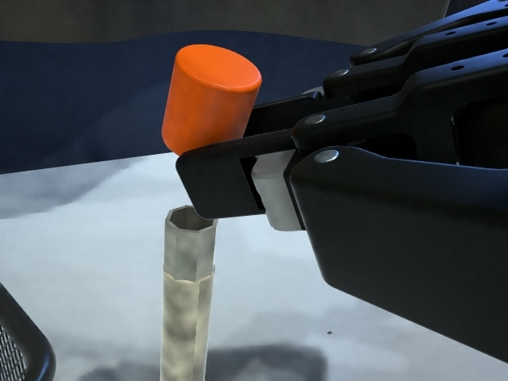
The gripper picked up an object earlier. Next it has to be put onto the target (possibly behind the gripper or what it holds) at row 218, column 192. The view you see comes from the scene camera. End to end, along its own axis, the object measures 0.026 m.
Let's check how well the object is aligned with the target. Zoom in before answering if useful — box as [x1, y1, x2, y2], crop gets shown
[30, 20, 320, 310]
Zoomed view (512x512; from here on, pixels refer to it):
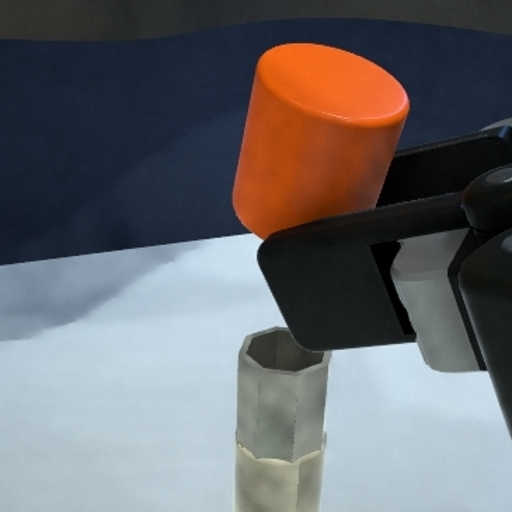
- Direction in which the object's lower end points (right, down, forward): [-0.29, 0.71, 0.64]

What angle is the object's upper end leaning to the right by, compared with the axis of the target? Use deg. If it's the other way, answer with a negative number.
10

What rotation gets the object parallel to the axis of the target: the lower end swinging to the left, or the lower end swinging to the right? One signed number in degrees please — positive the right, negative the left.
10

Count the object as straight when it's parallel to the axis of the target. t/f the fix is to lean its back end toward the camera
false
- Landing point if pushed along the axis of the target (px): [292, 358]
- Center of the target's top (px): [286, 349]
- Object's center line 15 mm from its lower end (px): [319, 141]
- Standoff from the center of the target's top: 31 mm

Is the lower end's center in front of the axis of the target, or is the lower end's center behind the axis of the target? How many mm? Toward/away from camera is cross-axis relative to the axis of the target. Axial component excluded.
In front, 3 mm
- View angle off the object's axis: 54°
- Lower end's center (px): [300, 213]
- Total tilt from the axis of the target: 18°
